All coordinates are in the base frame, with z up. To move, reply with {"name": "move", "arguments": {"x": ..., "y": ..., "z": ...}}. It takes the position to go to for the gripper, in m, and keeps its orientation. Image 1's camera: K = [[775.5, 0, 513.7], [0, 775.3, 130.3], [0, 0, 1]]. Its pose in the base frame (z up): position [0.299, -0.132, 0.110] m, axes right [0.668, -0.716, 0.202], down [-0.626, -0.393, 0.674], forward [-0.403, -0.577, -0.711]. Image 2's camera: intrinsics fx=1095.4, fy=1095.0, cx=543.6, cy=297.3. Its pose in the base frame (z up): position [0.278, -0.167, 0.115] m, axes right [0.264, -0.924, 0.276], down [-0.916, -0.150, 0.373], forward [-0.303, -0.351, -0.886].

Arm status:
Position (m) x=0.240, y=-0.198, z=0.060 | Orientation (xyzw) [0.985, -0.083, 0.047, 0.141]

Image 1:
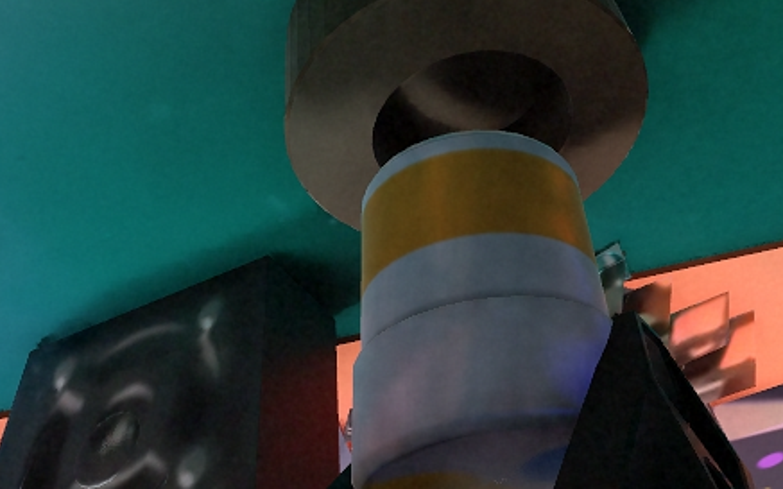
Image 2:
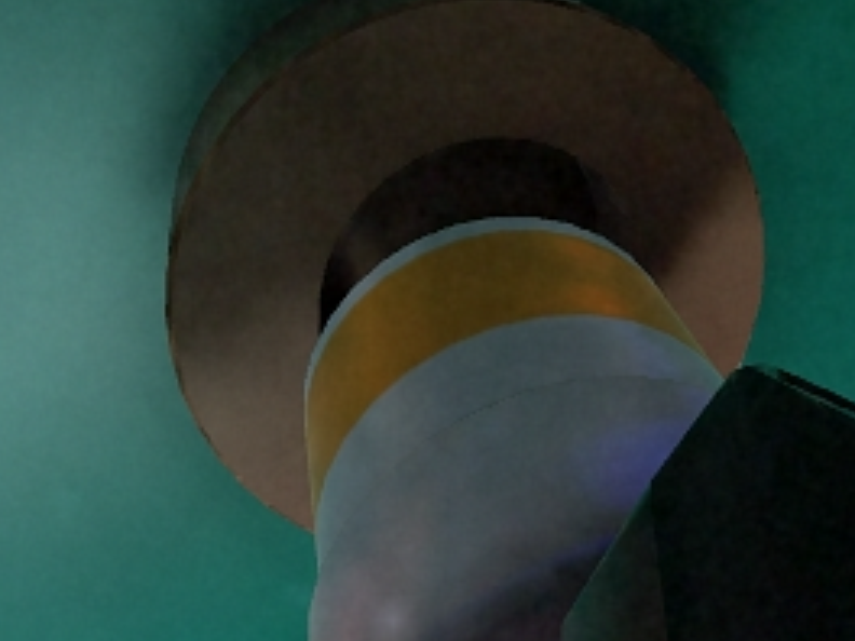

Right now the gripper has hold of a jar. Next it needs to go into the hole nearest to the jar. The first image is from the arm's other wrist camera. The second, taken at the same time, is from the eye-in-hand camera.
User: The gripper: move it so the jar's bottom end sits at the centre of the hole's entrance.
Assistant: {"name": "move", "arguments": {"x": 0.241, "y": -0.201, "z": 0.045}}
